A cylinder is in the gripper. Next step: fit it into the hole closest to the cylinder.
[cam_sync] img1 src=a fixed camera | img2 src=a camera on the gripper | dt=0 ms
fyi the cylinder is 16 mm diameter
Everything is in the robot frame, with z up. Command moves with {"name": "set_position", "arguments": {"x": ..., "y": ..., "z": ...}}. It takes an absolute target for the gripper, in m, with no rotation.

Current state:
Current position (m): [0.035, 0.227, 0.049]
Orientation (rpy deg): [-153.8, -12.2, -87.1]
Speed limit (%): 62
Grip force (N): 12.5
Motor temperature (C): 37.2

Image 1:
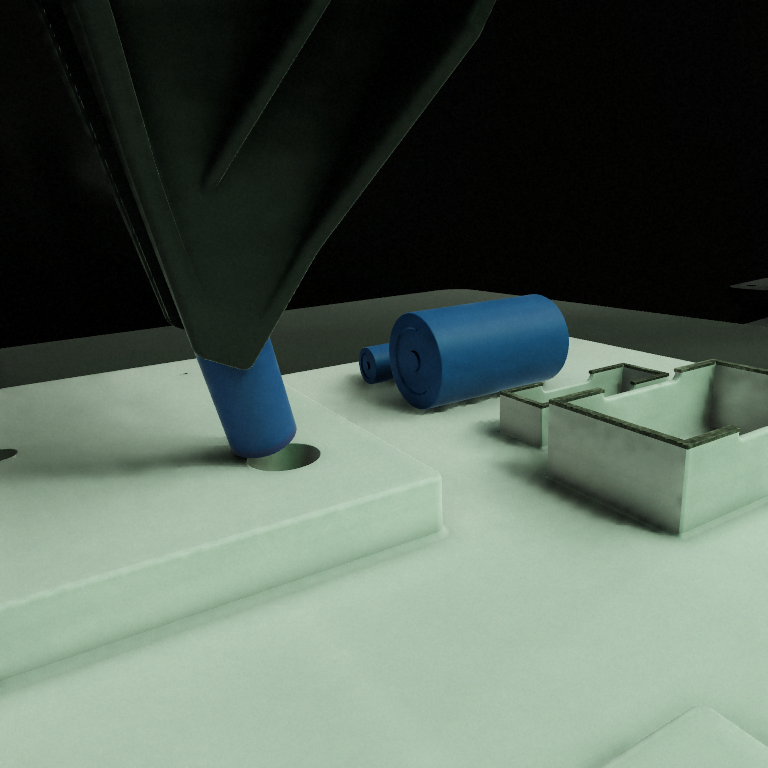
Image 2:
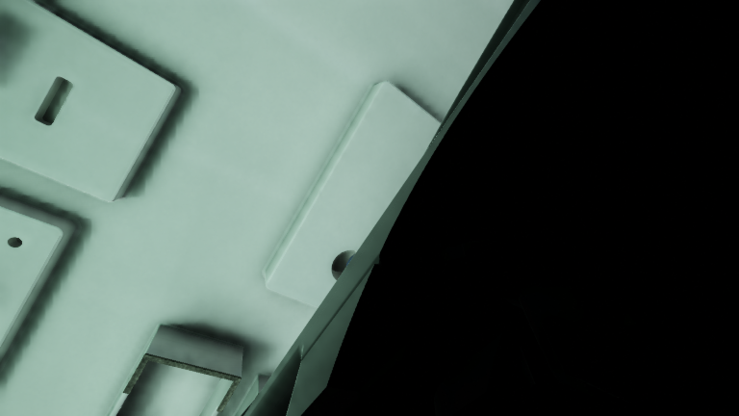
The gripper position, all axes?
[0.035, 0.227, 0.049]

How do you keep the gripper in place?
{"name": "set_position", "arguments": {"x": 0.035, "y": 0.227, "z": 0.049}}

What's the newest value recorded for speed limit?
62%
